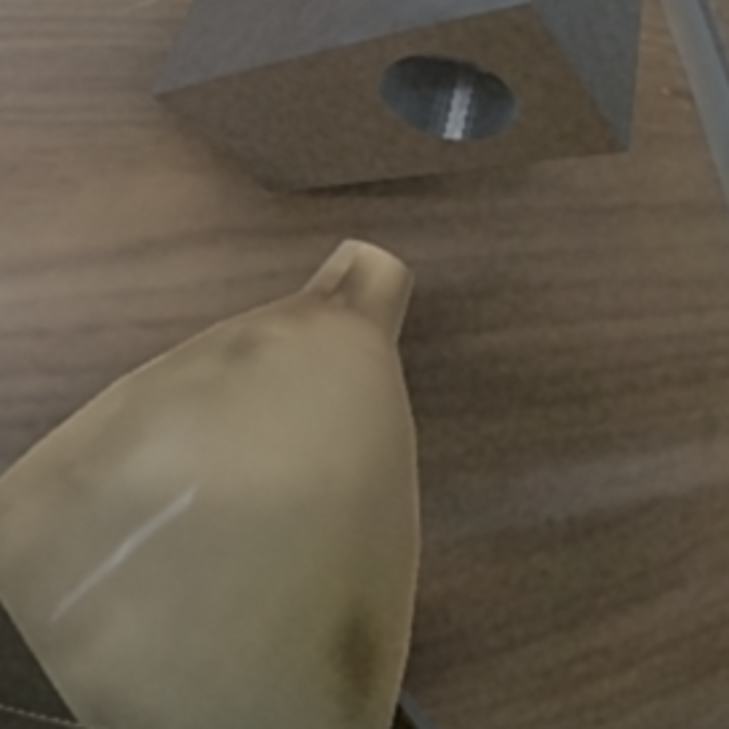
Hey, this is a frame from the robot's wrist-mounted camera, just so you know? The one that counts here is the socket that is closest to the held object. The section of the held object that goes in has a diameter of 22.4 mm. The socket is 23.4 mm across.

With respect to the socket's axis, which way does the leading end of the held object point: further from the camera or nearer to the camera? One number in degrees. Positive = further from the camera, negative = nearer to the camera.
-5

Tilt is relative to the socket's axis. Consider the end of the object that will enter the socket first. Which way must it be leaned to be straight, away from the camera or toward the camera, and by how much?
Away from the camera, 5°

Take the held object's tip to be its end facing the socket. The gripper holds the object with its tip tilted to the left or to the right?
The tip is tilted to the right.

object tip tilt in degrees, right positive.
12
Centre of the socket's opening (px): (447,99)
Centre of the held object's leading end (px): (381,256)
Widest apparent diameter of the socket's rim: 141 px
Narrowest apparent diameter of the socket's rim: 80 px
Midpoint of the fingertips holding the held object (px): (149,636)
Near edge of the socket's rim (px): (458,58)
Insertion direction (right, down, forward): [0.28, -0.88, 0.39]
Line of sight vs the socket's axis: 55°
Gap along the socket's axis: 30.2 mm
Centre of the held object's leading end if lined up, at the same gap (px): (405,262)
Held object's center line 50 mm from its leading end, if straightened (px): (284,586)
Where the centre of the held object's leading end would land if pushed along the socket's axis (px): (425,94)
